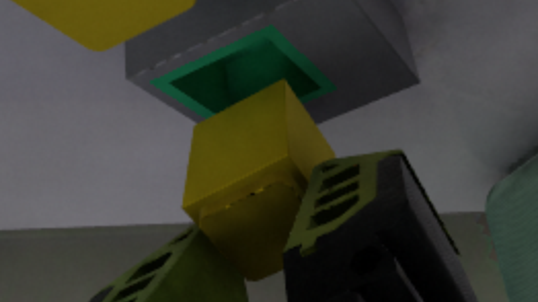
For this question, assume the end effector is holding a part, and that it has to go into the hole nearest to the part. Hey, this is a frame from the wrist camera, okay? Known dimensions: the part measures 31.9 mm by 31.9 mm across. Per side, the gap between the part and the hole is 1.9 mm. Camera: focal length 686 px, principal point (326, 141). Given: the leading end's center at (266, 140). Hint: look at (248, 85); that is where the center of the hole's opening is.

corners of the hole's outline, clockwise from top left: (168, 82), (266, 37), (321, 88), (232, 125)
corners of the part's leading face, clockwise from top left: (193, 125), (284, 77), (335, 153), (249, 195)
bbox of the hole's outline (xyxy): [168, 37, 321, 125]
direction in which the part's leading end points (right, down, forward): [-0.08, -0.56, 0.82]
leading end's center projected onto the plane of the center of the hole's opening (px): (258, 85)

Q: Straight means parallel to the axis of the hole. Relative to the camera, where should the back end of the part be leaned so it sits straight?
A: Away from the camera

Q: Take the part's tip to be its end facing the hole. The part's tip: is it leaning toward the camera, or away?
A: away

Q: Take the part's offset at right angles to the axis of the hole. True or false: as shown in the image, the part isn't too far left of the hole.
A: True

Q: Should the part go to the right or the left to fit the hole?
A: It should go to the left.

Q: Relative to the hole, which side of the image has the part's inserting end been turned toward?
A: Right

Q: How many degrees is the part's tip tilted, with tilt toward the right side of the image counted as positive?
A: 5°
